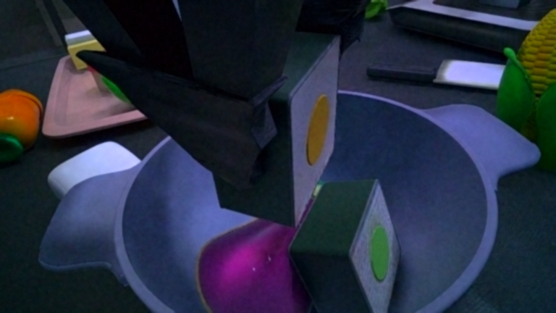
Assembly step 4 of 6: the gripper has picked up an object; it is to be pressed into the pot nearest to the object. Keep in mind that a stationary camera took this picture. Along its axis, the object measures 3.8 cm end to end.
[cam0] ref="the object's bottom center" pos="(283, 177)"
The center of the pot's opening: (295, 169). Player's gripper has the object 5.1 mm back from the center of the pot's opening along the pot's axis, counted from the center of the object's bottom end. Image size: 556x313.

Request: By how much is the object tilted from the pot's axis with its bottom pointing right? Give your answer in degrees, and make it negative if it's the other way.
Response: -2.5
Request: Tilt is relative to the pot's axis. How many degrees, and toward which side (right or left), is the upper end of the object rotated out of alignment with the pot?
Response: 2.5° to the right
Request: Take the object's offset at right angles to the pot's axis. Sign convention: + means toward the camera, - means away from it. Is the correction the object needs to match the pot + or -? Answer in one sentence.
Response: The correction is -.
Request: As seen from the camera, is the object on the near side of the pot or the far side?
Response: near
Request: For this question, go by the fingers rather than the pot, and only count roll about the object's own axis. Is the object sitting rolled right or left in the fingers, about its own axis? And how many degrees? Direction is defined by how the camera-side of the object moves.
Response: 5.5° right
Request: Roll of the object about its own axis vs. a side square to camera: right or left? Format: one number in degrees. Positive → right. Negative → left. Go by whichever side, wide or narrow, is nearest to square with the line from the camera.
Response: -24.4
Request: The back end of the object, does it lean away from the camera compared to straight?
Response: No
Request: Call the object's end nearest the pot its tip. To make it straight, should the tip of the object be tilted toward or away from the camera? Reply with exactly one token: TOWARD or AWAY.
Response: TOWARD
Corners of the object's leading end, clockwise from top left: (274, 137), (334, 149), (294, 233), (220, 211)
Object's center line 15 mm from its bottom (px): (280, 136)
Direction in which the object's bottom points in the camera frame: [0.06, 0.79, 0.61]
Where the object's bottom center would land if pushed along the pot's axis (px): (284, 190)
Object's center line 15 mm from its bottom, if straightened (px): (277, 135)
